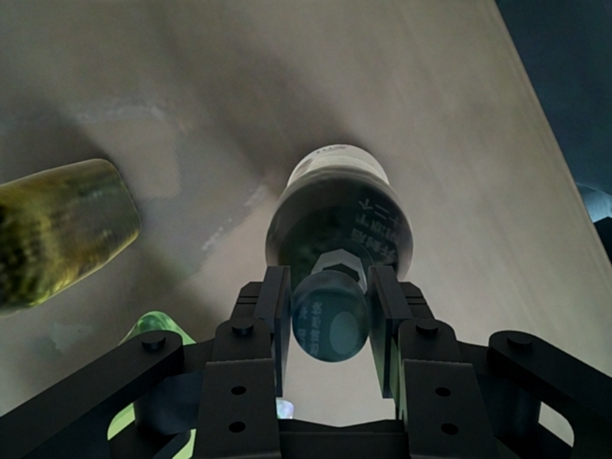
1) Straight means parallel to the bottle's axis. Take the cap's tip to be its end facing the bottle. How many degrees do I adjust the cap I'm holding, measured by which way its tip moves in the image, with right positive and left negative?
3°
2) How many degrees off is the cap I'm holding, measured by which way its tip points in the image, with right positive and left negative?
-3°
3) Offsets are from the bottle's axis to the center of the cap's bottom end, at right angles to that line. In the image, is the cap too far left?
Yes
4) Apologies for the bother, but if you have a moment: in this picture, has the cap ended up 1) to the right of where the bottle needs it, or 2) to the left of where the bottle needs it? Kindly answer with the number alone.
2
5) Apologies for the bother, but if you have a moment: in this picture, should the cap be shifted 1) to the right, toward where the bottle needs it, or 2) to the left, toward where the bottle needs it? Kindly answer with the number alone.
1
